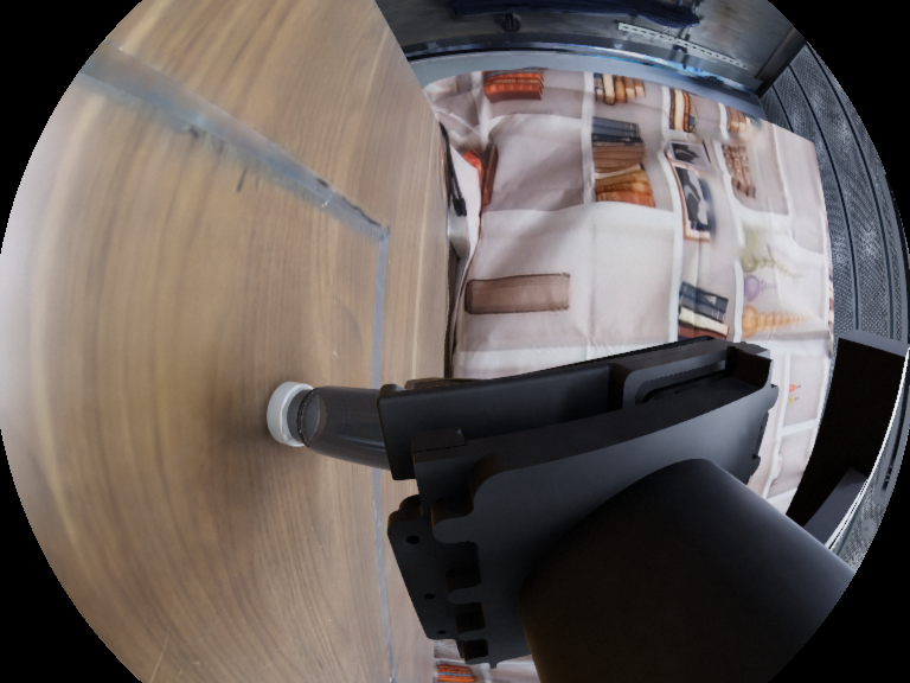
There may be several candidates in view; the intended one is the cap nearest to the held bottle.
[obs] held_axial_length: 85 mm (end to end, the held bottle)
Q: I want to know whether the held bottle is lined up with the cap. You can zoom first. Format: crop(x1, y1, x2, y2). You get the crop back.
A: crop(200, 310, 380, 490)
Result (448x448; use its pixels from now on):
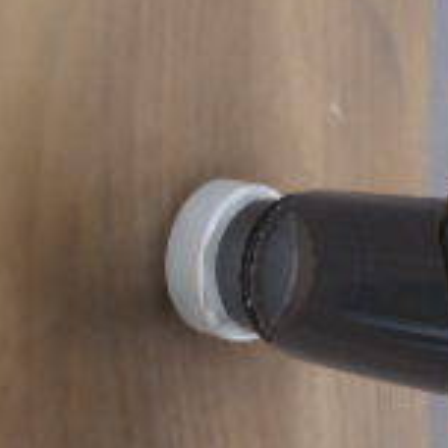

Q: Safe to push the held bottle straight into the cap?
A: Not yet. Tilt the held bottle's tail end 9° farther from the camera, pivoting on its leading end. Then guide it straight in.

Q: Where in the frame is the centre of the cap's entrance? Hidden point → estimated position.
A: x=253, y=264

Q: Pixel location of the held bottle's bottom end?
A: x=267, y=266

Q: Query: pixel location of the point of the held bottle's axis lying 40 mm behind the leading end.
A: x=410, y=291

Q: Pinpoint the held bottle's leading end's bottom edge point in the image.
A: x=256, y=334

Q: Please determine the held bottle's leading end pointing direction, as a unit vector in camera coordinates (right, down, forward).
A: [-0.93, 0.02, 0.36]

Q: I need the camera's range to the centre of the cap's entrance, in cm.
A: 18.3 cm

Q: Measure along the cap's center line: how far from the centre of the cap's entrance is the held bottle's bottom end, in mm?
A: 4.0 mm

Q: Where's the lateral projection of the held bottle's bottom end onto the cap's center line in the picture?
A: x=267, y=267
